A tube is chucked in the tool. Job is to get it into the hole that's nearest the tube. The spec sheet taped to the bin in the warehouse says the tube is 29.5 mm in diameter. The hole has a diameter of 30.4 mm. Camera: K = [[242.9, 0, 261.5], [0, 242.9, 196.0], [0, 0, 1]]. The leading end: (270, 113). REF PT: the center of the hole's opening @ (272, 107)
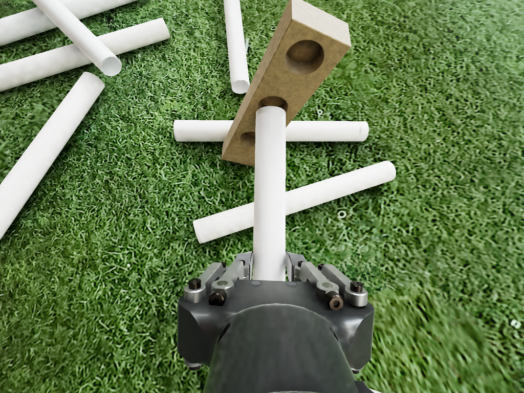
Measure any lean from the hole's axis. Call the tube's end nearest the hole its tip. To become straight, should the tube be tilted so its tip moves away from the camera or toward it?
It should be tilted so its tip moves away from the camera.
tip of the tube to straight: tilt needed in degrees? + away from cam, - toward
+14°
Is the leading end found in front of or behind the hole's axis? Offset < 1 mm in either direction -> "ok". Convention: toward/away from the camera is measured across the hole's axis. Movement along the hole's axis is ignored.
behind
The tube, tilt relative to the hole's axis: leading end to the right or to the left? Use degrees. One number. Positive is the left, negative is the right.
1
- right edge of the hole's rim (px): (288, 107)
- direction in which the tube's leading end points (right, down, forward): [0.02, -0.99, 0.14]
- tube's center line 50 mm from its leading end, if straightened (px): (269, 157)
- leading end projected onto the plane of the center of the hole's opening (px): (270, 109)
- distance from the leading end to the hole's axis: 3.9 mm
